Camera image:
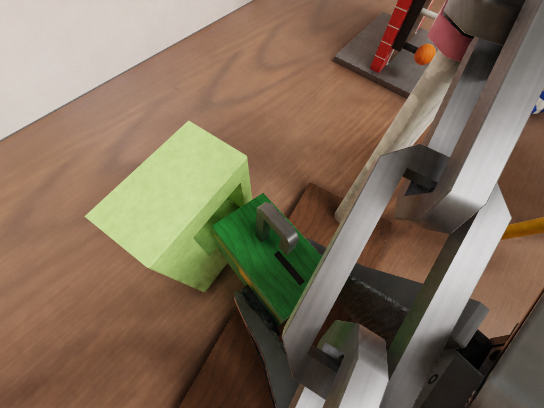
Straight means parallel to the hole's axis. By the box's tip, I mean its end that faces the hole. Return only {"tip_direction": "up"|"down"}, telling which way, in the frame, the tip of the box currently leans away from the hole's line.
{"tip_direction": "up"}
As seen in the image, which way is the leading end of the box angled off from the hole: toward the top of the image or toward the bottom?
top
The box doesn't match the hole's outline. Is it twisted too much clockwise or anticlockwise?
clockwise
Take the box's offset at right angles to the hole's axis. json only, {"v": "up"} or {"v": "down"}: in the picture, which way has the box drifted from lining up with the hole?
{"v": "up"}
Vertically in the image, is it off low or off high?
High
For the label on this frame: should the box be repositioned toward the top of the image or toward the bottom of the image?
Bottom
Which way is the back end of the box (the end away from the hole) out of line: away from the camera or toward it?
Toward it
